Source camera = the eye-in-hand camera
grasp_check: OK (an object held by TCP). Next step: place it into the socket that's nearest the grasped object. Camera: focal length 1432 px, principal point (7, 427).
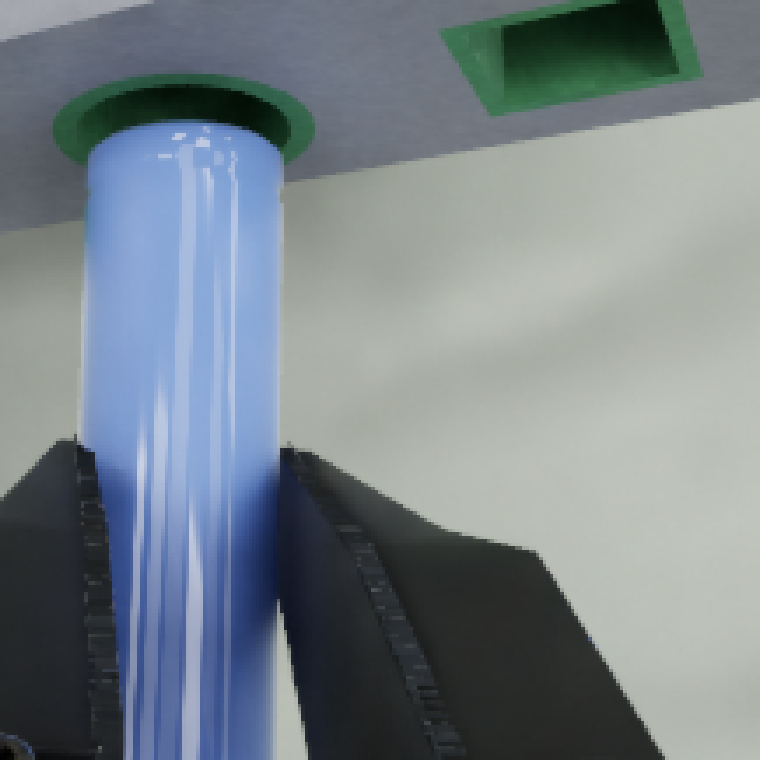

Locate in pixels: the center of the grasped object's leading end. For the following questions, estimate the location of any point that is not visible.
(184, 152)
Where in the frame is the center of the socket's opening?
(182, 134)
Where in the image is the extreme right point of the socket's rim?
(290, 133)
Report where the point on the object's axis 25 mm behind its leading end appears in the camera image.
(178, 417)
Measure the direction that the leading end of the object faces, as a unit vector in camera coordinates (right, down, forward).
[0.04, -0.99, 0.16]
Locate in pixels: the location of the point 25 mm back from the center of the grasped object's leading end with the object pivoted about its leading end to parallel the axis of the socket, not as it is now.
(178, 413)
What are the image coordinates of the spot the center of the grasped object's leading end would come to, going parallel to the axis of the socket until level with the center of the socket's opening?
(185, 122)
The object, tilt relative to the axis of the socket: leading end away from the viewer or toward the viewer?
toward
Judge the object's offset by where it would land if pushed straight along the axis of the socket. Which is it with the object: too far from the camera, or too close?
Too close to the camera, 2.4 mm.
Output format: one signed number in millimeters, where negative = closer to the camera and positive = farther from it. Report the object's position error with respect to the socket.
-2.4
